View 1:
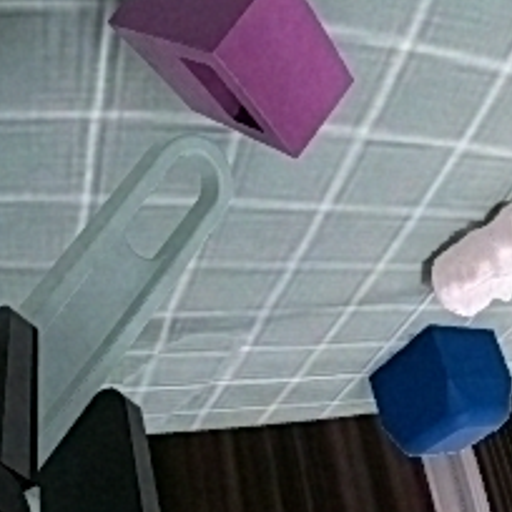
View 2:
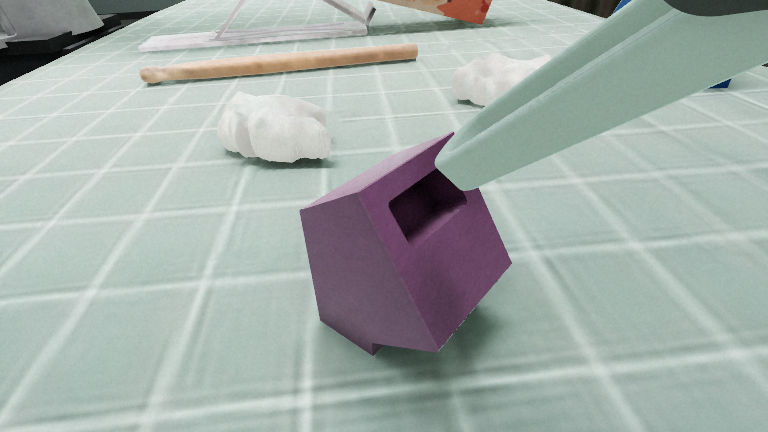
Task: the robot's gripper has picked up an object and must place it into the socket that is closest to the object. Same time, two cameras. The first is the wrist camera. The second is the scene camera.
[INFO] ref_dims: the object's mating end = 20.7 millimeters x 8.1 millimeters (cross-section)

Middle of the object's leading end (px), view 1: [212, 148]
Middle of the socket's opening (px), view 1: [222, 95]
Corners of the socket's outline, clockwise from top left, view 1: [175, 54], [210, 66], [266, 135], [232, 119]
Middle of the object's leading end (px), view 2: [455, 159]
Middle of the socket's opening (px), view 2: [431, 203]
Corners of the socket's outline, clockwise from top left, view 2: [386, 203], [448, 159], [468, 203], [411, 252]
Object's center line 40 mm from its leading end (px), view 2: [636, 53]
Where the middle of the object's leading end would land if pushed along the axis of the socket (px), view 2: [415, 172]
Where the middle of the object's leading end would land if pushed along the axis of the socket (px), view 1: [246, 104]

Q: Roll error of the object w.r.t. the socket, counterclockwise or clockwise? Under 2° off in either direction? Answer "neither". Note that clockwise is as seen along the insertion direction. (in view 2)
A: Counterclockwise

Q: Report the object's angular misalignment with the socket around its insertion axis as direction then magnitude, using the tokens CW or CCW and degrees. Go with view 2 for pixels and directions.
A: CCW 14

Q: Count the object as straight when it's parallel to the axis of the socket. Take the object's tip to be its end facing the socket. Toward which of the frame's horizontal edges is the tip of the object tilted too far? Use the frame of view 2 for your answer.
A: Toward the bottom edge

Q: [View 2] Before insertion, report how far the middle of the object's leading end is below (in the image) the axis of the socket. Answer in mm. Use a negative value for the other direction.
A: -8.1

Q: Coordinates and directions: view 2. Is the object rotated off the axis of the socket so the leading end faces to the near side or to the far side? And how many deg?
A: Far side, 11°

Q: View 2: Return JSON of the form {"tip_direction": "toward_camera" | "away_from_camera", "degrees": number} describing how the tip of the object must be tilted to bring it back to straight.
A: {"tip_direction": "toward_camera", "degrees": 11}

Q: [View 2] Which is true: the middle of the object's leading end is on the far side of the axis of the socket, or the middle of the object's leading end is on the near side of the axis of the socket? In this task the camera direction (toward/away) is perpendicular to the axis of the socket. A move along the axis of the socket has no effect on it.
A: Near side

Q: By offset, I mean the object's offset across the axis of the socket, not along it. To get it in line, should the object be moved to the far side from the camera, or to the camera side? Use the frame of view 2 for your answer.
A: To the far side from the camera, 2.4 mm.
